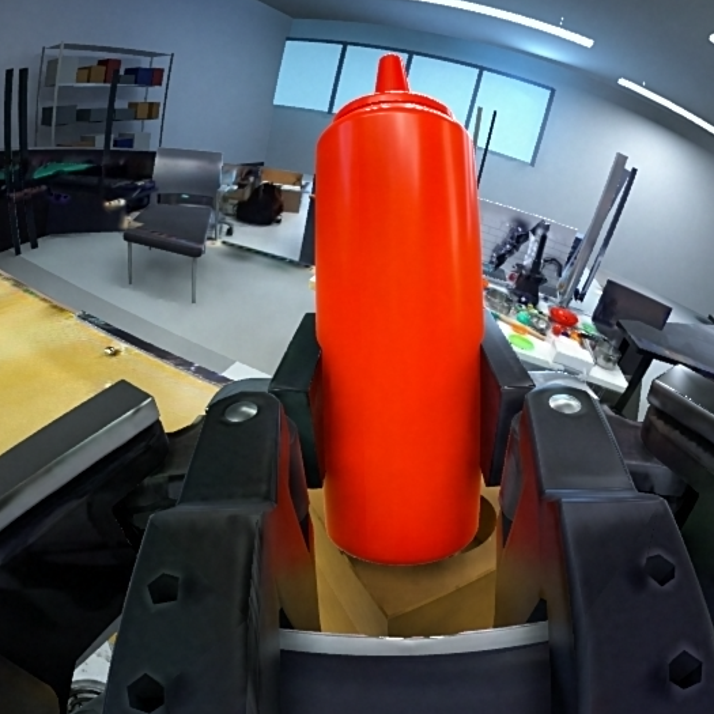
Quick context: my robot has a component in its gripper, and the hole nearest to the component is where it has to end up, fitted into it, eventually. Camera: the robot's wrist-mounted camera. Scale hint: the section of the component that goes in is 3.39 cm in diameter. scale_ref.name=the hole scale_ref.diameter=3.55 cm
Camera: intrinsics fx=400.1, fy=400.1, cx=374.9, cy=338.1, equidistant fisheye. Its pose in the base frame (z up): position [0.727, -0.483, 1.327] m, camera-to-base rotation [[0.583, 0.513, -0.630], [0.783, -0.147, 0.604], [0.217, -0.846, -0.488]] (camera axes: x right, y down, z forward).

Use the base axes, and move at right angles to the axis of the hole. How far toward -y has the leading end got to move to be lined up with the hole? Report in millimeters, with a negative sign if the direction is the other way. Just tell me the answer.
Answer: -17
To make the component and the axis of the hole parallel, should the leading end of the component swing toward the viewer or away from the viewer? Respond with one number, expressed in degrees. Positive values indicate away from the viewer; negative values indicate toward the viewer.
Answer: 11
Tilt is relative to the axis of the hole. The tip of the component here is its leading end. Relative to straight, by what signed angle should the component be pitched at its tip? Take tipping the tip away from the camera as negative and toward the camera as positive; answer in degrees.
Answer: -11°
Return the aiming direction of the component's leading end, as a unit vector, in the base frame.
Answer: [0.52, -0.13, -0.84]
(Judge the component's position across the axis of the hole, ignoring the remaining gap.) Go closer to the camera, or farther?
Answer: Farther.
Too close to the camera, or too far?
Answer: Too close.
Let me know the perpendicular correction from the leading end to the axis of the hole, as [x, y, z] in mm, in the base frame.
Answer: [-6.9, 17.4, -3.1]
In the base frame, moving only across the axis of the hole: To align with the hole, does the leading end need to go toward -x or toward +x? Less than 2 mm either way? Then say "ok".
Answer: -x
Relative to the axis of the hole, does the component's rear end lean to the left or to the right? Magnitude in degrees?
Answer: 0 degrees
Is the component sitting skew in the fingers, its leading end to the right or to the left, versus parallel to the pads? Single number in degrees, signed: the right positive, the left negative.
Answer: 0
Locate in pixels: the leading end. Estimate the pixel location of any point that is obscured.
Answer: [401, 530]
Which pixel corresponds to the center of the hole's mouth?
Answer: [431, 515]
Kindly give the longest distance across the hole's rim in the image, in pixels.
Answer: 131 px
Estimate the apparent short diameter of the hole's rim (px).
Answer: 76 px
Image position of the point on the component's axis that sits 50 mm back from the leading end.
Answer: [399, 304]
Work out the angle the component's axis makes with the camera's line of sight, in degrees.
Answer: 62 degrees
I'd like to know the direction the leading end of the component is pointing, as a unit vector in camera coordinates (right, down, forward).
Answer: [0.02, 1.00, 0.00]
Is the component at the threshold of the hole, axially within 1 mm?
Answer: No
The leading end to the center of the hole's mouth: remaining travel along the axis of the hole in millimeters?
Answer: 8 mm
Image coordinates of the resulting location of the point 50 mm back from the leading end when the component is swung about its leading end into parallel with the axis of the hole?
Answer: [397, 304]
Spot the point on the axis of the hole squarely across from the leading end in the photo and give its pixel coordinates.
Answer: [432, 489]
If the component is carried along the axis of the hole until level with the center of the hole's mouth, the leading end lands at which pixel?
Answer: [402, 557]
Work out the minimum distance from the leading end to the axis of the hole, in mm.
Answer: 19 mm
